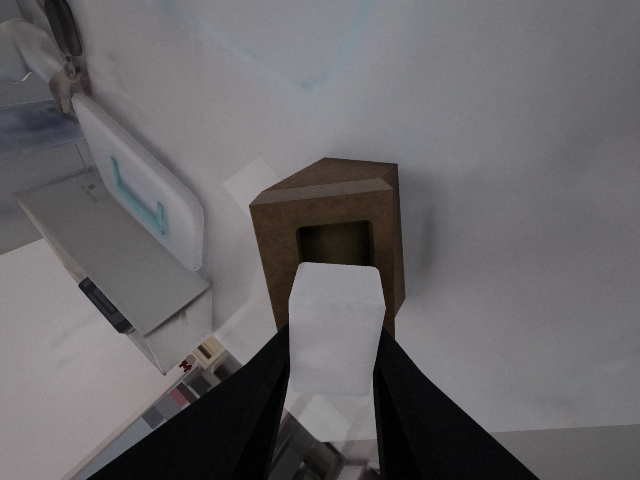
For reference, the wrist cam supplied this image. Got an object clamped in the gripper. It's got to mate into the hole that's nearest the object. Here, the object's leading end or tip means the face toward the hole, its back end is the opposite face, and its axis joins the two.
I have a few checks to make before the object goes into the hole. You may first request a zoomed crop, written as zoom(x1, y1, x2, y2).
zoom(210, 160, 480, 430)
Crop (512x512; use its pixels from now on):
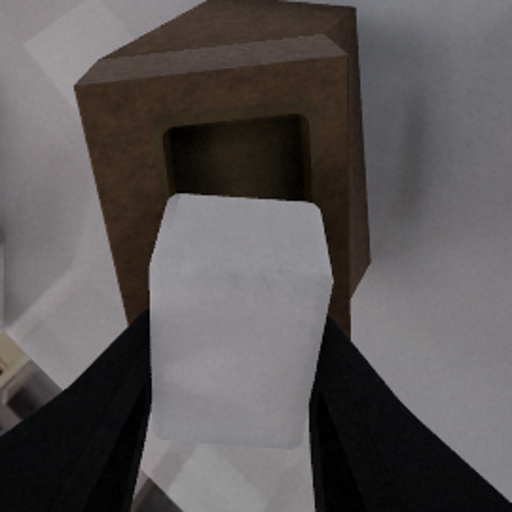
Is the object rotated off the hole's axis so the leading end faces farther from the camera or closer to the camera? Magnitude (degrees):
closer, 6°
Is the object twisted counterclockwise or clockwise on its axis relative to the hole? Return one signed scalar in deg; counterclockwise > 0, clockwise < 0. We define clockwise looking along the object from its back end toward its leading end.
-8
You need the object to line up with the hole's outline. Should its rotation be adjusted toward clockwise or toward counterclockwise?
It should be adjusted toward counterclockwise.
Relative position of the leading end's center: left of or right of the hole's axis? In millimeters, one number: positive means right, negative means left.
-3.1
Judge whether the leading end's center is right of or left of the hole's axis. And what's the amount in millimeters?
left, 3.1 mm
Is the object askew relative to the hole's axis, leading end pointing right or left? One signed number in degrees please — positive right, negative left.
5
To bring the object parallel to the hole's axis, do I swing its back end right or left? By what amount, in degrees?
right, 5°
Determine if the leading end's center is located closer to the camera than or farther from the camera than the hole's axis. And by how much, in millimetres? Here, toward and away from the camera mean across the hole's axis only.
farther, 8.8 mm
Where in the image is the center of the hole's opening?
(242,223)
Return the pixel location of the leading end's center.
(235,287)
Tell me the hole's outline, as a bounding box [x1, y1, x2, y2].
[155, 112, 316, 315]
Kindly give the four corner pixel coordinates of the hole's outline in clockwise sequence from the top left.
(155,128), (308,112), (316,303), (186,315)
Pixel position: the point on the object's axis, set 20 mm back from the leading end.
(231,359)
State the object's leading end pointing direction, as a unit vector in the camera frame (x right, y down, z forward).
[0.09, -0.49, 0.87]
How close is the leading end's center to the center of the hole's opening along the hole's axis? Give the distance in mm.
14.3 mm
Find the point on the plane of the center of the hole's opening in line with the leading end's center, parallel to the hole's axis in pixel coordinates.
(232,253)
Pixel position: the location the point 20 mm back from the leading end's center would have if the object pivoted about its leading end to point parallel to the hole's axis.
(239,351)
